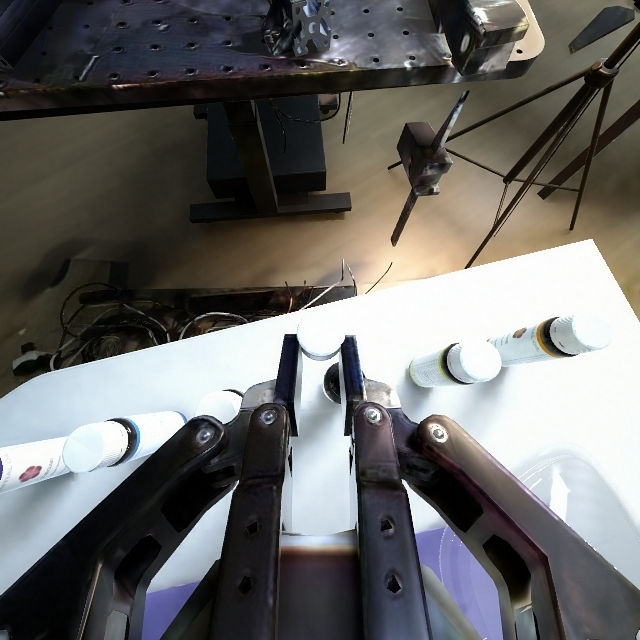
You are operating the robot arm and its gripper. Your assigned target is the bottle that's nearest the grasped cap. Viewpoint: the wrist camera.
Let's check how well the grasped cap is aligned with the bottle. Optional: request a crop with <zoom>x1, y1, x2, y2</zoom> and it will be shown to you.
<zoom>230, 270, 390, 430</zoom>
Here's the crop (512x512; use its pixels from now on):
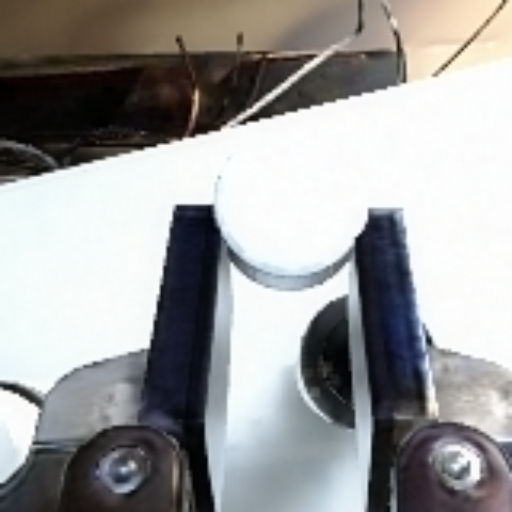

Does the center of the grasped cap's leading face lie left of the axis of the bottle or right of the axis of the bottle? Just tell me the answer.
left

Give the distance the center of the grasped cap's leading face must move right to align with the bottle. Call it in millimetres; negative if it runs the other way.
13.4

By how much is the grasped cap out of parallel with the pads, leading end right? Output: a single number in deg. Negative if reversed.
-0.9

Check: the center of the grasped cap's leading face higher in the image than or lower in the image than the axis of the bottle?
higher

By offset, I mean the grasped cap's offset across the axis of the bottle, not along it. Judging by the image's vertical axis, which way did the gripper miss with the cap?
Up

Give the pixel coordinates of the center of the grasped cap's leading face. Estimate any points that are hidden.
(289, 219)

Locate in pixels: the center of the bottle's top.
(373, 358)

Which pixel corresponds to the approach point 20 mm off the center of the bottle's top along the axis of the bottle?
(386, 353)

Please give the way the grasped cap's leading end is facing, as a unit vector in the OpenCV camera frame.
[-0.01, 0.26, 0.97]

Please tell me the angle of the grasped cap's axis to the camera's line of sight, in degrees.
11.0

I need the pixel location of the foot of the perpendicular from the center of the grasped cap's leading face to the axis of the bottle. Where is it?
(383, 354)

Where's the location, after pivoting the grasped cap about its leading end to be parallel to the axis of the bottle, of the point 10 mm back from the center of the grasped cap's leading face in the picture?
(289, 206)

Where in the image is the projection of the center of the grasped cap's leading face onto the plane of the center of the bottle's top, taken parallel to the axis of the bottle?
(289, 237)

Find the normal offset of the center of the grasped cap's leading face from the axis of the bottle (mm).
23.7
